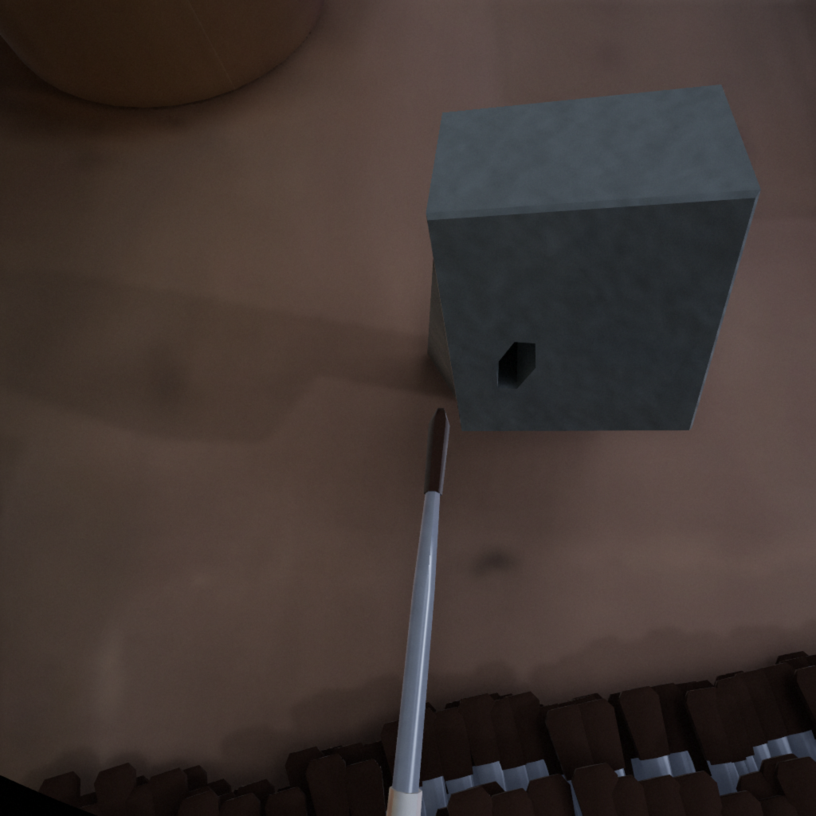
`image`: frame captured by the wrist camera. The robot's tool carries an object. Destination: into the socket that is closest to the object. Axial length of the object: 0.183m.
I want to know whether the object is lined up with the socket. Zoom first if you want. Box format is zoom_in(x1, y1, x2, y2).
zoom_in(240, 290, 640, 690)
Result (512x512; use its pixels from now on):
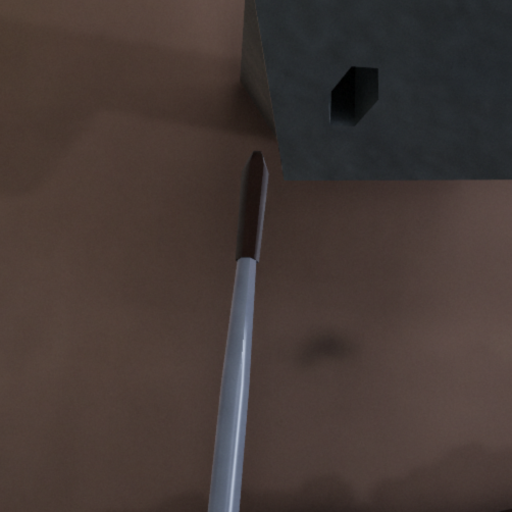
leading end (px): x=256, y=157
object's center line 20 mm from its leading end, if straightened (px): x=235, y=352

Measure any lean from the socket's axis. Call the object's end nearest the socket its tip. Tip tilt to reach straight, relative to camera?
21° away from the camera.
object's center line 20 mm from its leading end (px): x=236, y=373

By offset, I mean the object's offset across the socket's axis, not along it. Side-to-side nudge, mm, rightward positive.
9.1 mm

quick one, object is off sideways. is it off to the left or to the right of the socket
to the left

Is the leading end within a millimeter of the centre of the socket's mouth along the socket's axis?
no

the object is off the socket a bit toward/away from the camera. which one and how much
toward, 0.8 mm

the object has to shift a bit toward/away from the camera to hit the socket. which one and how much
away, 0.8 mm
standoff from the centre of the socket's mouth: 9.0 mm

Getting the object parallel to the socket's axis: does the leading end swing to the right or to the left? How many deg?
left, 1°

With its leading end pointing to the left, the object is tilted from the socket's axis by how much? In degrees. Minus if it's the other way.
-1
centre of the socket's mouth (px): x=353, y=97
